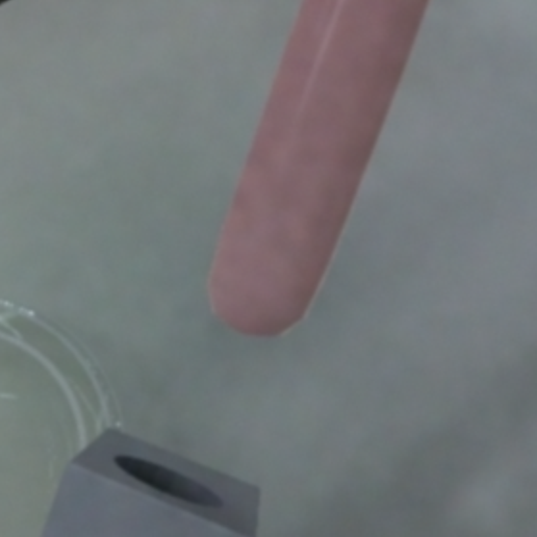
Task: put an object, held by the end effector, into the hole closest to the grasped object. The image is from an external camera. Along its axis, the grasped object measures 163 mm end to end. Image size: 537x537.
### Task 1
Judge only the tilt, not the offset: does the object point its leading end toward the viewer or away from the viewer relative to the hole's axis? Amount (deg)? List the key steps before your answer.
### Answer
If it were straight, the object would be seen about 85° from end-on
It's seen about 73° from end-on
Its back end leans 85 - 73 = 12° toward the viewer, so its leading end points away from the viewer
=> 12° away
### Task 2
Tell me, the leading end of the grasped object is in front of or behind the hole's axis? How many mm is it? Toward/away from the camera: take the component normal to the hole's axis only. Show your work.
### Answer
Leading end at [243, 331], hole at [167, 480]
Gap along the axis ≈ 23.1 mm
Pushed straight in, it lands at [186, 476]
Its miss has a component of 10.6 px away from the viewer
Scale that way ≈ 1.91 px/mm
Offset = 10.6 / 1.91 = 5.5 mm
=> 5.5 mm behind
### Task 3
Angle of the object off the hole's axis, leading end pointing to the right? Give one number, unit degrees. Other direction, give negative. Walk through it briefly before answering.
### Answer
Leading end at [243, 331]
30 mm back along its center line: [323, 116]
If it were straight, that would be at [326, 121]
The difference has a component of 5.0 px to the left
At about 7.95 px/mm, that's 5.0 / 7.95 = 0.6 mm
Its back end leans asin(0.6 / 30) = 1° that way, so its leading end points to the right
=> 1
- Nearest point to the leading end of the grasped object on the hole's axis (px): [226, 329]
